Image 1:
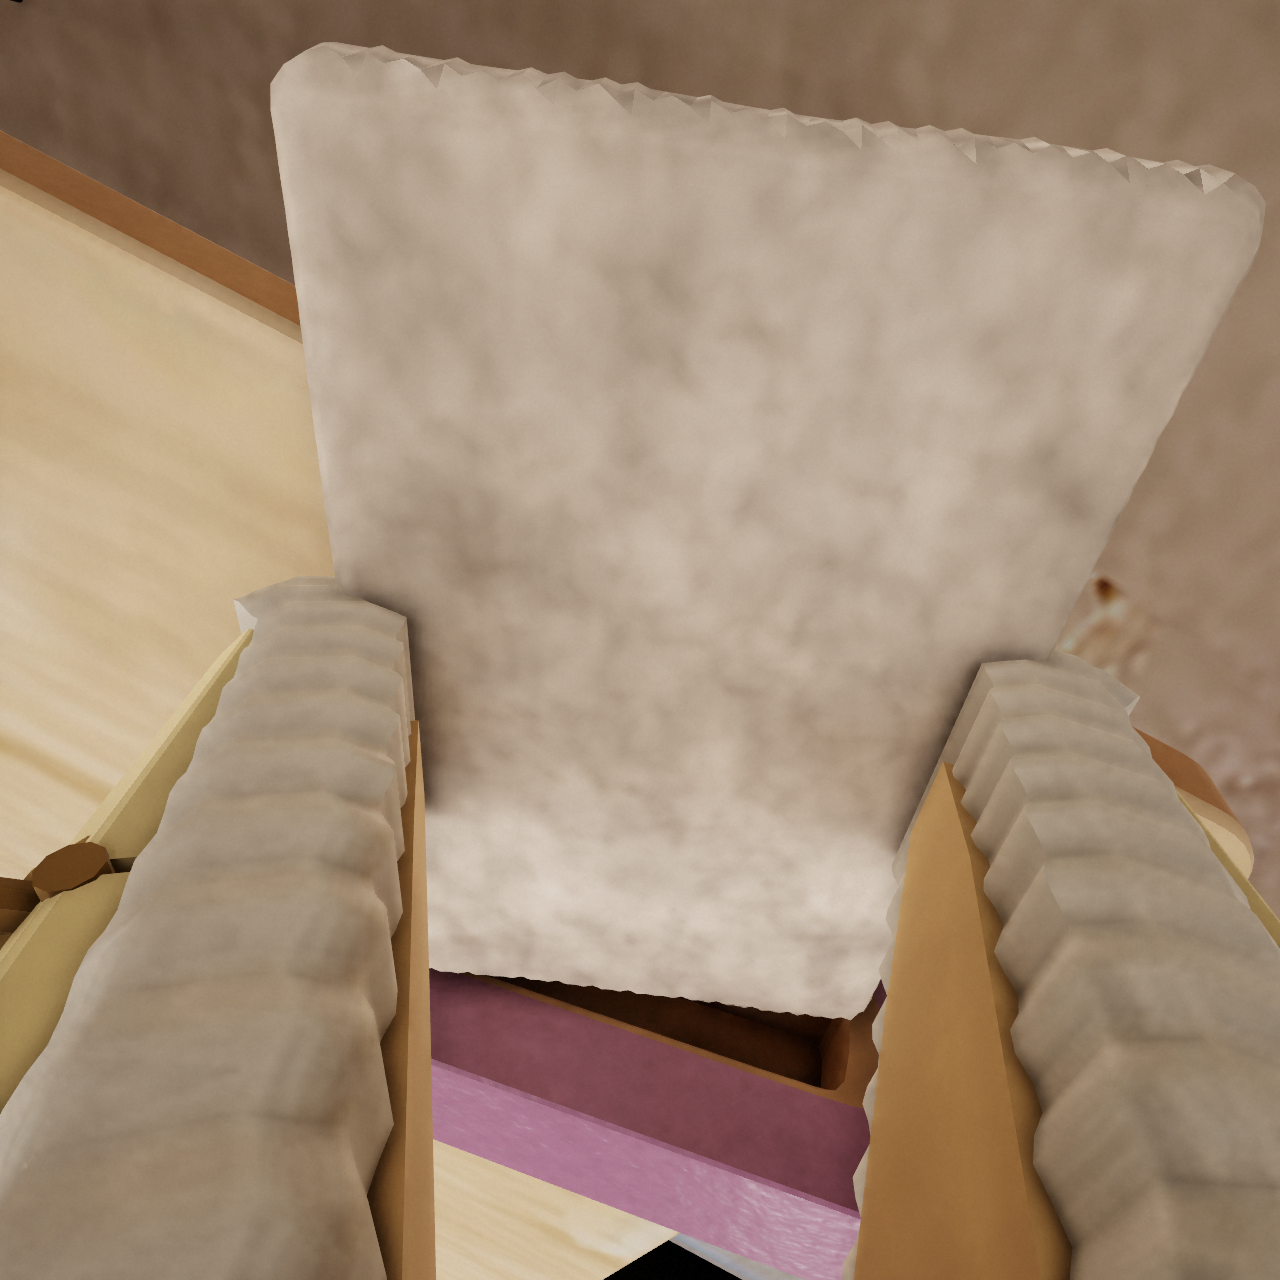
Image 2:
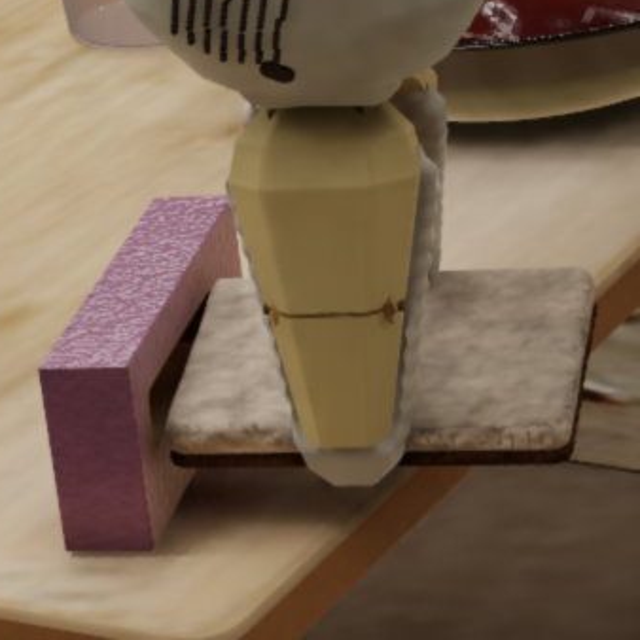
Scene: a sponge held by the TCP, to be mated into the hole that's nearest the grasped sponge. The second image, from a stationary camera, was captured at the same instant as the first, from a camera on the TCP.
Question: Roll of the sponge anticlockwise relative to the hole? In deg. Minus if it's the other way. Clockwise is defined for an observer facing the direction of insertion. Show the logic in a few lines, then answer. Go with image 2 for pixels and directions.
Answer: Across its leading end, its midline runs from (184,350) to (192,390)
Matched to the hole, that would run from (185,348) to (191,392)
So it's rolled about 12° anticlockwise
Final answer: 12

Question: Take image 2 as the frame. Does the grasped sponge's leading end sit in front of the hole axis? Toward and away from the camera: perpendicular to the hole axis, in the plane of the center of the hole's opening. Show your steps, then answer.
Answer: Image 2: leading end at (188,370), hole at (184,365)
Image 1: leading end at (628,958), hole at (612,963)
Let g be the gap along the axis, d the offset away from image 2's camera, and s the offset downward in image 2
s ≈ 1.5 mm
In image 2 it looks 1.3 mm out along the axis: 0.97 g + 0.26 d = 1.3
In image 1 it looks 2.4 mm across the axis (right is positive): -0.85 d + 0.52 s = 2.4
Solving: g = 1.9 mm, d = -1.9 mm
Final answer: Yes

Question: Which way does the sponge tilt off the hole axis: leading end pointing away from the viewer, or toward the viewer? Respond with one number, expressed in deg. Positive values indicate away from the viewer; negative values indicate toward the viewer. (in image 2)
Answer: -1

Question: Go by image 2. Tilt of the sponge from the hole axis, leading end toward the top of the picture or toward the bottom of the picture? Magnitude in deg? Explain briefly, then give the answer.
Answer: Leading end at (188,370)
50 mm back along its center line: (372,366)
If it were straight, that would be at (372,367)
The difference has a component of 0.7 px toward the top of the picture
At about 3.79 px/mm, that's 0.7 / 3.79 = 0.2 mm
Its tail end leans asin(0.2 / 50) = 0° that way
Final answer: 0°
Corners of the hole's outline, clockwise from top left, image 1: (423,856), (849,989), (849,1098), (368,937)
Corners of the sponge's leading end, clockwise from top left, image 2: (208,279), (216,318), (167,467), (159,426)
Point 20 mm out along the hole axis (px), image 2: (256,363)
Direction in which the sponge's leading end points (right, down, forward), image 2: [-0.95, 0.03, 0.30]
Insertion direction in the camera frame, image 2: [-0.95, 0.03, 0.31]
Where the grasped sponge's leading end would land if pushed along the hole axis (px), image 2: (182,370)
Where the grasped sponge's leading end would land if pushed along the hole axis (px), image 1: (627,964)
